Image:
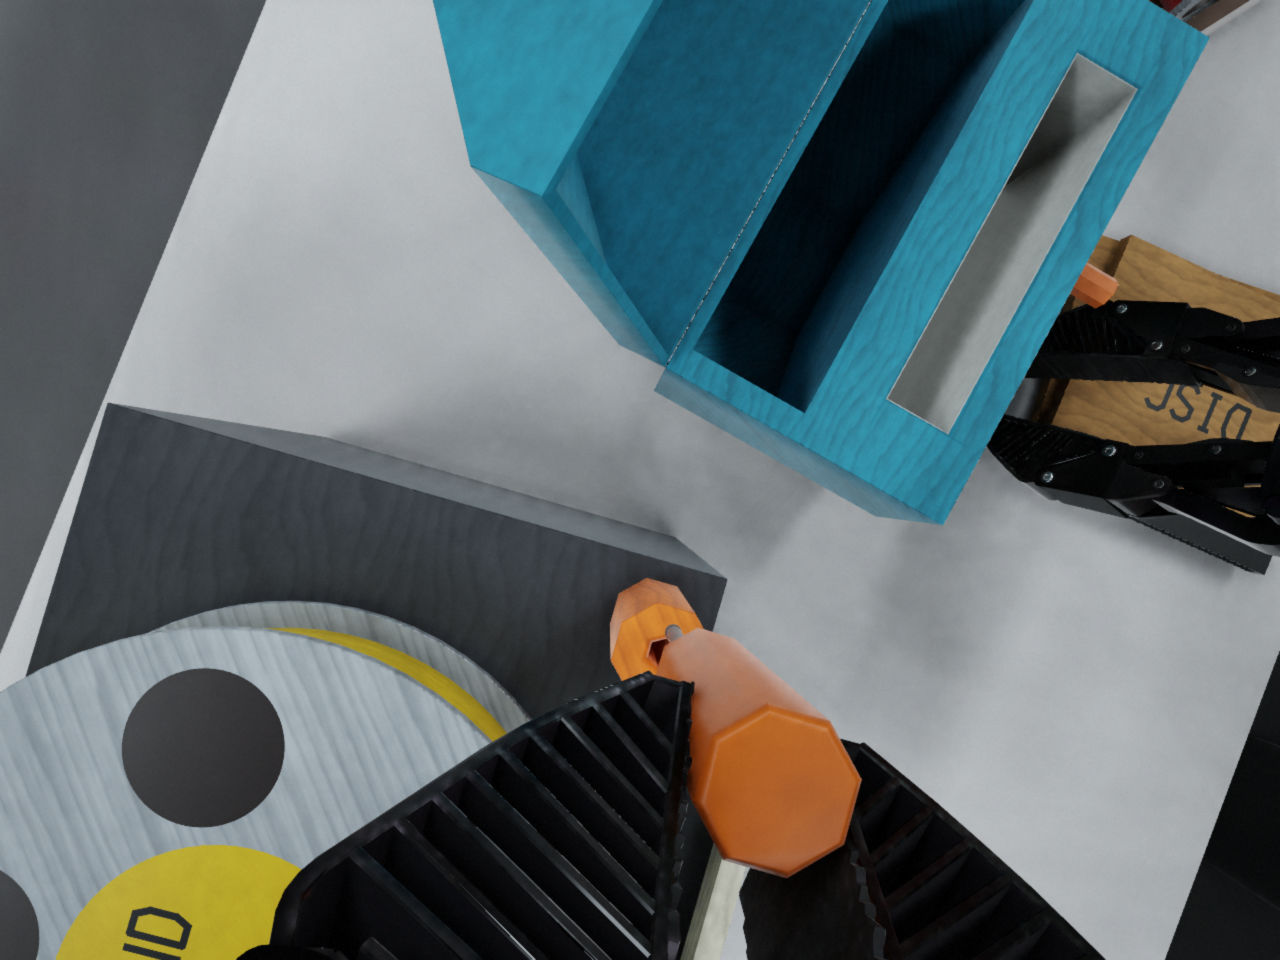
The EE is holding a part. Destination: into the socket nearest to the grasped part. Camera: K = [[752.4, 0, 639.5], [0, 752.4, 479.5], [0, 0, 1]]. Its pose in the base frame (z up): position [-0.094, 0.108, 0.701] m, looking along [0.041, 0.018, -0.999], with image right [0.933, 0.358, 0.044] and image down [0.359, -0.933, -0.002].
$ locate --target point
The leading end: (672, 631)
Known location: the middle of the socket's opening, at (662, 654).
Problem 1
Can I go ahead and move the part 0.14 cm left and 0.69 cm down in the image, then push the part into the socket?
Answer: No. Swing the part's rear end 3 deg down in the image, pivoting on its leading end. Then make that move, and guide it straight in.

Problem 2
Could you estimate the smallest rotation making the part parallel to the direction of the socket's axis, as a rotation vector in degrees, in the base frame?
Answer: [3, 1, 0]

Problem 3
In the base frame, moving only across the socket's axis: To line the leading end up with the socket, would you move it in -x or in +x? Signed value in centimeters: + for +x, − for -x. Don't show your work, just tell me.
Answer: 0.11

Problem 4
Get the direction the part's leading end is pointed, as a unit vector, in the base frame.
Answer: [0.01, -0.05, -1.00]

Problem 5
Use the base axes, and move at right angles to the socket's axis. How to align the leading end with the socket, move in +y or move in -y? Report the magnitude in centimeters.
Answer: -y, 0.69 cm
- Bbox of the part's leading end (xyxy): [664, 623, 680, 639]
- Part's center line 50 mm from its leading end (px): (703, 679)
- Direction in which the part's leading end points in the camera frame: [-0.05, 0.06, 1.00]
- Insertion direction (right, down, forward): [-0.04, 0.00, 1.00]
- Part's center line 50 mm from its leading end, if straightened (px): (701, 698)
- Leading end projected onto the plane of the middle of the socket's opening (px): (669, 624)
